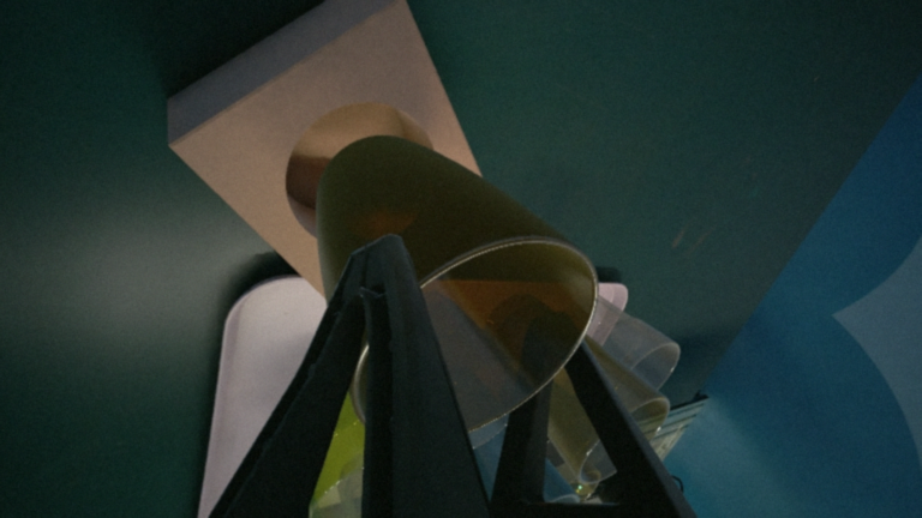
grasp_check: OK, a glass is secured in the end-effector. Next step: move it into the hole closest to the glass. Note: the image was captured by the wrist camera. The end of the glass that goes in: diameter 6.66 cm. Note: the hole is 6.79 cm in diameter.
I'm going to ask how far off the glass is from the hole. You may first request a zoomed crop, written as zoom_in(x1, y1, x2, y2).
zoom_in(140, 50, 550, 460)
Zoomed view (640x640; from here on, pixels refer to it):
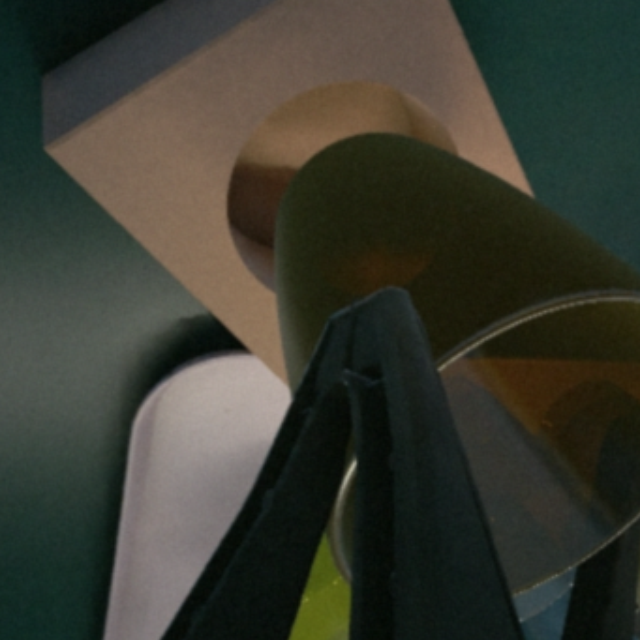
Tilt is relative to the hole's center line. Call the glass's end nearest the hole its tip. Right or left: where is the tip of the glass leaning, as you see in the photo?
right
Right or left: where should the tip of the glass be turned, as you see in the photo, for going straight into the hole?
left
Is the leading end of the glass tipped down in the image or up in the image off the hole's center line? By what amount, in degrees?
up, 3°
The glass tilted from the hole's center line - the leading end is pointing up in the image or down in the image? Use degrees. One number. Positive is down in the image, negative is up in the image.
-3
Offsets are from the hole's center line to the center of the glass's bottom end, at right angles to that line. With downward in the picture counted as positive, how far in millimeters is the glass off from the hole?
+2.5 mm
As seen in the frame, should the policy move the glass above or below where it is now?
Above
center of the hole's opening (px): (354, 205)
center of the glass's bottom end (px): (371, 220)
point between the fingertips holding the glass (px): (529, 376)
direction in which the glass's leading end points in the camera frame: [-0.44, -0.56, 0.70]
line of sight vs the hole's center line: 29°
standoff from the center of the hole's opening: 6.7 mm
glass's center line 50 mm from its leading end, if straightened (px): (448, 309)
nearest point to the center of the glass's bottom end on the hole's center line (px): (362, 214)
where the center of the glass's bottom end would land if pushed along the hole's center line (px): (363, 211)
